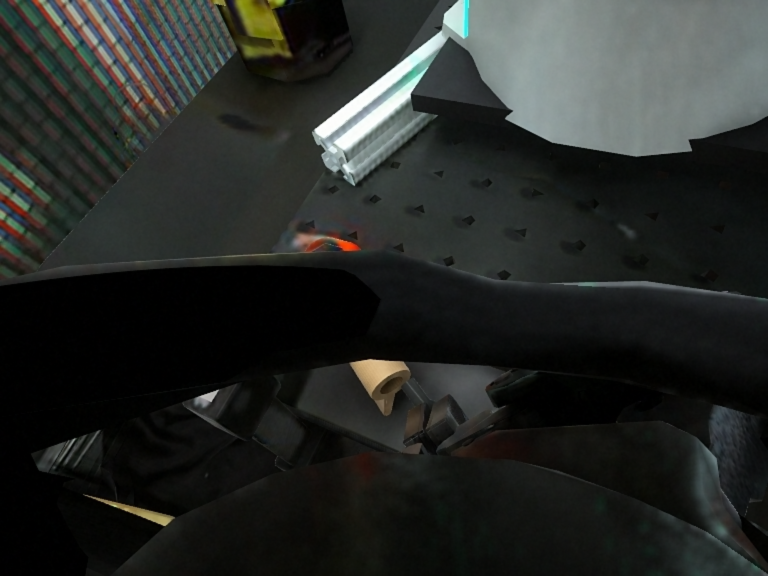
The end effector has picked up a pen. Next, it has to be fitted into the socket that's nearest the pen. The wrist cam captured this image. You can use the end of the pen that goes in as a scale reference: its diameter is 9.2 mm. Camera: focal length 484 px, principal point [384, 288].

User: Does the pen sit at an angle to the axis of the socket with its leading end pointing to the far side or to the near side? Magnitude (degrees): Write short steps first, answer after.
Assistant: If it were straight, the pen would be seen about 68° from end-on
It's seen about 81° from end-on
Its back end leans 81 - 68 = 13° to the far side, so its leading end points to the near side
Final answer: 13 degrees to the near side
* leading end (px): [407, 382]
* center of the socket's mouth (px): [391, 385]
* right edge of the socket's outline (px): [402, 377]
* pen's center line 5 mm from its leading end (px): [415, 393]
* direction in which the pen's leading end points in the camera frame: [-0.59, -0.74, 0.33]
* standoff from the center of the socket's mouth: 3.1 mm
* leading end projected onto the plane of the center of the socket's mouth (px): [402, 376]
